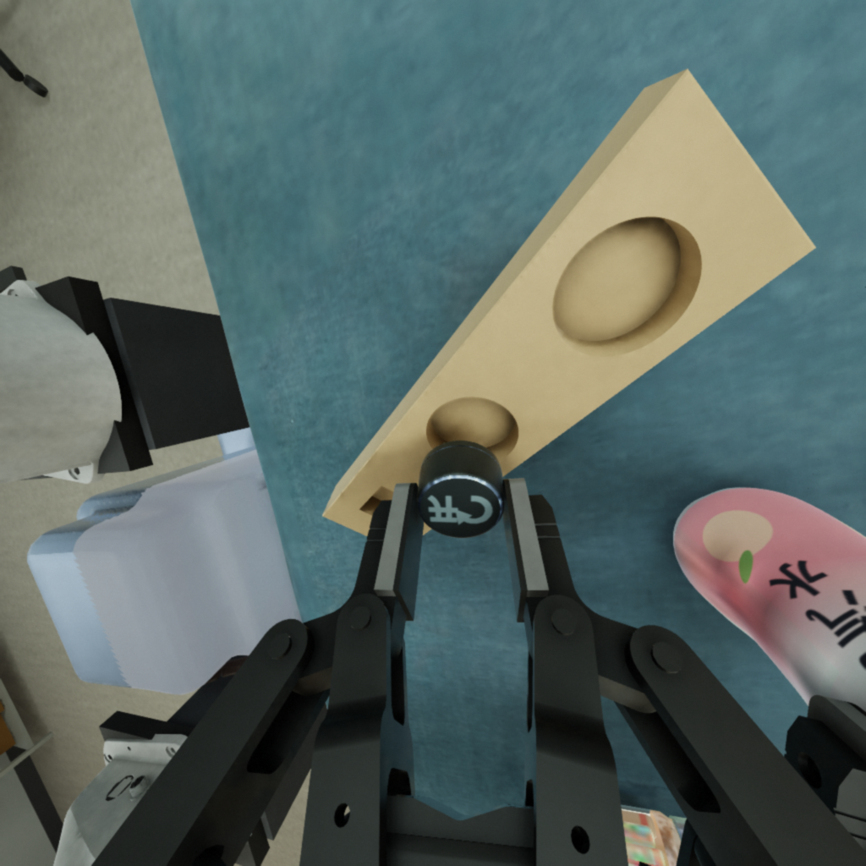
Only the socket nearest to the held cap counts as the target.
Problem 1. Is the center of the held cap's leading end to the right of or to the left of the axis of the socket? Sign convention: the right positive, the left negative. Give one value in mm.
-3.3

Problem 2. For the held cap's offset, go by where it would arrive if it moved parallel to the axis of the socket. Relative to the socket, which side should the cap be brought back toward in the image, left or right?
Right

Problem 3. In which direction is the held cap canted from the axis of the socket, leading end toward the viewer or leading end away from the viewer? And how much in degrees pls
9.9° away

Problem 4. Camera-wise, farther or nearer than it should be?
Farther

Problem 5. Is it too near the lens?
No
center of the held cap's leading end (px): (460, 473)
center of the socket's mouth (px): (471, 435)
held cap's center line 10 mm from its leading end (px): (460, 491)
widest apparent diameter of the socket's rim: 93 px
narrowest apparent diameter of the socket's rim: 70 px
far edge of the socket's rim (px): (469, 466)
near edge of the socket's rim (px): (474, 397)
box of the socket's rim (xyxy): [426, 397, 518, 466]
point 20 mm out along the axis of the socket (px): (469, 472)
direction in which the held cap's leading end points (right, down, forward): [0.08, -0.51, 0.86]
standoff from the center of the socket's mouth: 14.2 mm
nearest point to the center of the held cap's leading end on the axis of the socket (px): (470, 460)
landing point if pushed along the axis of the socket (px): (462, 448)
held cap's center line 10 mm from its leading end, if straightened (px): (459, 494)
